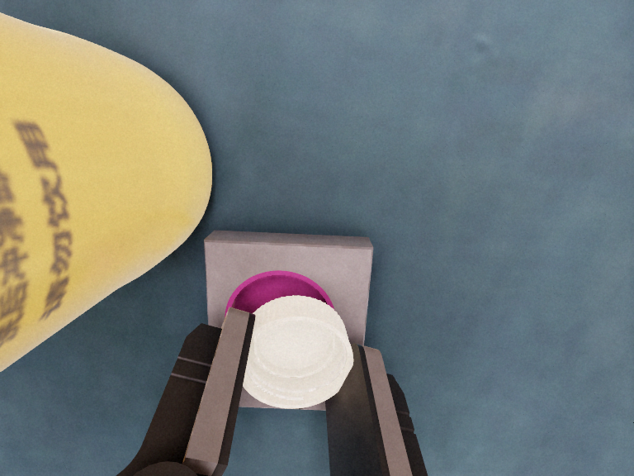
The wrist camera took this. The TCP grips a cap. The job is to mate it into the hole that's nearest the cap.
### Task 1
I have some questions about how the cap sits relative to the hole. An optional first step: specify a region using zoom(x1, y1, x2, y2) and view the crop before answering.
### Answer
zoom(170, 220, 380, 430)
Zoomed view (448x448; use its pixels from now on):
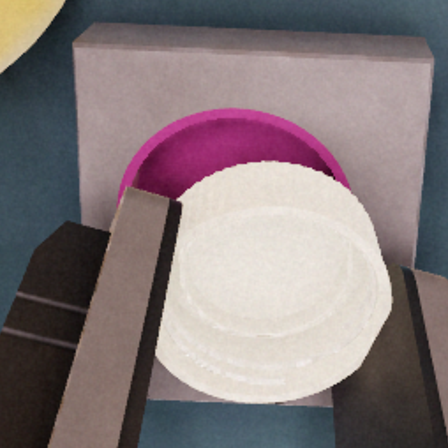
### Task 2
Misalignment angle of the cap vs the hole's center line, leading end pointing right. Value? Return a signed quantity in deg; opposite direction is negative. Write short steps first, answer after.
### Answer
Leading end at [266, 251]
10 mm back along its center line: [268, 306]
If it were straight, that would be at [260, 299]
The difference has a component of 8.8 px right
At about 8.38 px/mm, that's 8.8 / 8.38 = 1.1 mm
Its rear end leans asin(1.1 / 10) = 6° that way, so its leading end points left
Answer: -6
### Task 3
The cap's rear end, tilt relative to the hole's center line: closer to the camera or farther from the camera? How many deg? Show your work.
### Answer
If it were straight, the cap would be seen about 33° from end-on
It's seen about 39° from end-on
Its rear end leans 39 - 33 = 6° farther from the camera, so its leading end points closer to the camera
Answer: 6 degrees farther
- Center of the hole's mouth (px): [235, 218]
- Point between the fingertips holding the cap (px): [262, 323]
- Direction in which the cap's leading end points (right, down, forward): [-0.08, -0.39, 0.92]
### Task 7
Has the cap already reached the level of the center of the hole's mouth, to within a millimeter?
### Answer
No
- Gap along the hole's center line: 7.3 mm
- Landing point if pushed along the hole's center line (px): [269, 222]
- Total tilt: 8 degrees
